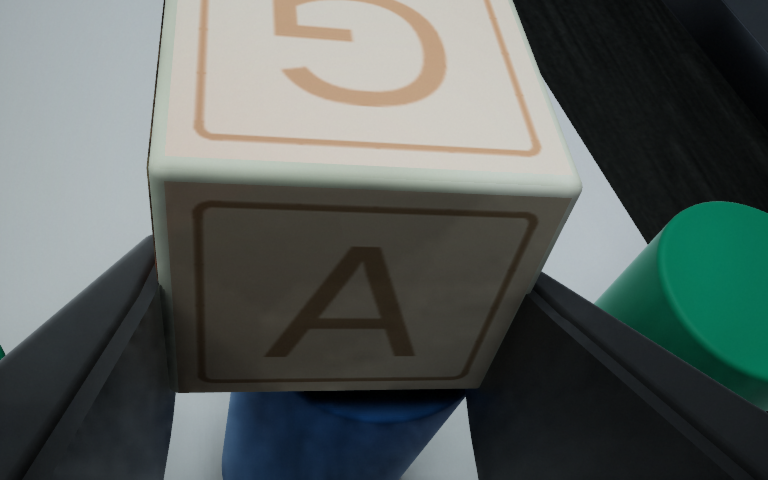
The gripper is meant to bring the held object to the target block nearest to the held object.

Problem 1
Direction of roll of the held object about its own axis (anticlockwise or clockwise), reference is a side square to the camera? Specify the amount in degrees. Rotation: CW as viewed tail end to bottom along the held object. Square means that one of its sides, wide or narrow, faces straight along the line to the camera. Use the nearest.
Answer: 13° anticlockwise
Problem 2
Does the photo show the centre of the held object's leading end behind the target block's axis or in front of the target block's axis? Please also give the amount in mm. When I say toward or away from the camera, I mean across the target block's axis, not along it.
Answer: 2.3 mm in front
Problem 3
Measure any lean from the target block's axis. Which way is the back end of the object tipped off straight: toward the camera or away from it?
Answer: The back end is tipped away from the camera.
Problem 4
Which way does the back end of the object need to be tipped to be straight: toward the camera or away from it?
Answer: The back end needs to be tipped toward the camera.
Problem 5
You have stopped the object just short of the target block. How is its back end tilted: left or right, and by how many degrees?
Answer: Left, 3°
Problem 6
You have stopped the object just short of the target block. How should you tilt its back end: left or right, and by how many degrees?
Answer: Right, 3°
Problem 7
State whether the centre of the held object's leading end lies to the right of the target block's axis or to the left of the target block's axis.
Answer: Left
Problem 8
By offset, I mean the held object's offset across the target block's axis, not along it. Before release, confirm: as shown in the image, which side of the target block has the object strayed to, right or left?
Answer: Left
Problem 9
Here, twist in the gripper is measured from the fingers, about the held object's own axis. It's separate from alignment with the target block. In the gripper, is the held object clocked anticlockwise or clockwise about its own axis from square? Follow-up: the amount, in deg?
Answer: 3° anticlockwise
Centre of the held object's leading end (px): [322, 277]
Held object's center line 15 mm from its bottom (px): [343, 176]
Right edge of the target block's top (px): [499, 339]
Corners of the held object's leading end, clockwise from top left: [178, 175], [438, 186], [485, 393], [165, 400]
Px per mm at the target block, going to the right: 9.1
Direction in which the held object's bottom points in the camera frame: [-0.18, 0.64, 0.75]
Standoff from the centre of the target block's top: 3.6 mm
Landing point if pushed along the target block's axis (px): [317, 293]
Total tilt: 7°
